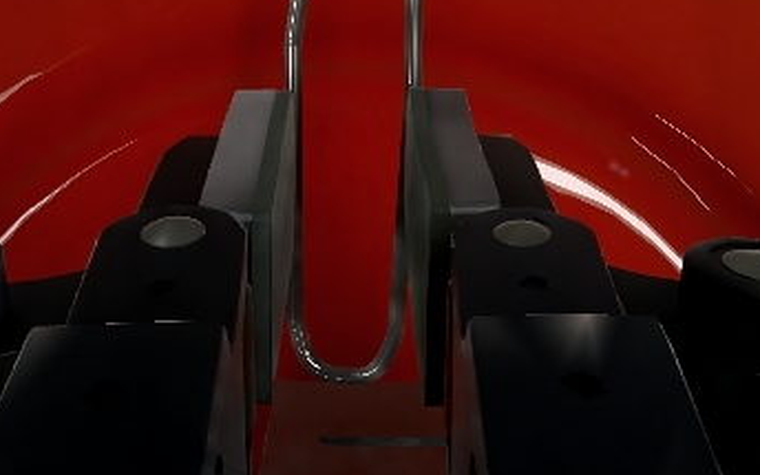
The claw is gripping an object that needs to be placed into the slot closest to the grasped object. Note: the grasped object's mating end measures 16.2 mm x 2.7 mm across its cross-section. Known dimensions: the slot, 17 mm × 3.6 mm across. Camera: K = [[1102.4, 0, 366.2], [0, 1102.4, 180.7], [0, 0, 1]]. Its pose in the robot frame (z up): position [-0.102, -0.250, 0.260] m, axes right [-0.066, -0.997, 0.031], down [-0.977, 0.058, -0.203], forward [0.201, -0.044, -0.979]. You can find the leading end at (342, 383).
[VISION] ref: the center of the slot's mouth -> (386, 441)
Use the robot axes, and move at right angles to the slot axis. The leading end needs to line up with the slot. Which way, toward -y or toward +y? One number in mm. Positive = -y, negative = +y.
5

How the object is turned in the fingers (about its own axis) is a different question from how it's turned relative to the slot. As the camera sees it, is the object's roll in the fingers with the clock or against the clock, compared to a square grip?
with the clock

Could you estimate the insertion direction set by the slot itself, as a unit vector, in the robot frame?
[-0.95, 0.08, -0.29]

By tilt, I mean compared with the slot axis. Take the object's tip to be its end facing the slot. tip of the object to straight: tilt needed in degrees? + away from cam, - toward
-10°

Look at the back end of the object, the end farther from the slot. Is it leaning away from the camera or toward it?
Toward it

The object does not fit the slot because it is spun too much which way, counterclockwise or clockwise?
clockwise

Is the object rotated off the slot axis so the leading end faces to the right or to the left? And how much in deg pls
0 degrees

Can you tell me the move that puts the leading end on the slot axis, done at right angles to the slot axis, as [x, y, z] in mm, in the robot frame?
[-2.7, -5.5, 7.4]

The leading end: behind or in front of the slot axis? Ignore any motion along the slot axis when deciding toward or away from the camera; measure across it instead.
Behind
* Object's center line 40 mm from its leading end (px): (350, 82)
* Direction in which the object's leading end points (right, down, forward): [-0.03, 0.96, 0.26]
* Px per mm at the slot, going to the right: 8.0
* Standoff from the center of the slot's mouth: 5 mm
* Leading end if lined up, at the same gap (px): (387, 400)
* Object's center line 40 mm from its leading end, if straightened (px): (348, 77)
